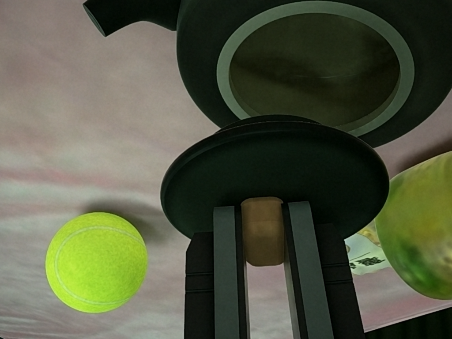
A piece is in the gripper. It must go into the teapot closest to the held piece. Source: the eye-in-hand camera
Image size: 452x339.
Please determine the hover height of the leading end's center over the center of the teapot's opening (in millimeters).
27.2 mm
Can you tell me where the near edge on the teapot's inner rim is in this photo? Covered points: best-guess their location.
[320, 12]
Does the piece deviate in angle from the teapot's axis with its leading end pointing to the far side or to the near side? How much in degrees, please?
far side, 1°
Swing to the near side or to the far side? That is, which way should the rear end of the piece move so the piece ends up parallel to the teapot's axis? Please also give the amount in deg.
far side, 1°
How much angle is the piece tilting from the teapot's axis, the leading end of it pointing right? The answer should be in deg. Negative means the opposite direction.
-8
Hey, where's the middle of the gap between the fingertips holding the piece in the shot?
[264, 246]
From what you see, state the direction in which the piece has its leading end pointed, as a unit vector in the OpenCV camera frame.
[-0.01, -0.80, 0.60]
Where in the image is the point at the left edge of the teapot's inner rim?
[228, 78]
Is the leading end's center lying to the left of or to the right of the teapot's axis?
left
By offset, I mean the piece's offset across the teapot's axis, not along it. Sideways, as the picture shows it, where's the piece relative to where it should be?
Too far left
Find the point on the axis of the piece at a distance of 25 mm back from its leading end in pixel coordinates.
[276, 243]
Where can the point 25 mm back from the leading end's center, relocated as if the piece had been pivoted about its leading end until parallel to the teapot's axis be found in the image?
[262, 244]
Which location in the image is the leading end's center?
[270, 165]
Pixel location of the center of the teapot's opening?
[312, 83]
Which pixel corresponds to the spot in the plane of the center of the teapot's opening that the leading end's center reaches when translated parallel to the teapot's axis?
[277, 95]
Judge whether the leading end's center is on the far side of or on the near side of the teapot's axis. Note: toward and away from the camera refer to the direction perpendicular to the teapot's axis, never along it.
far side
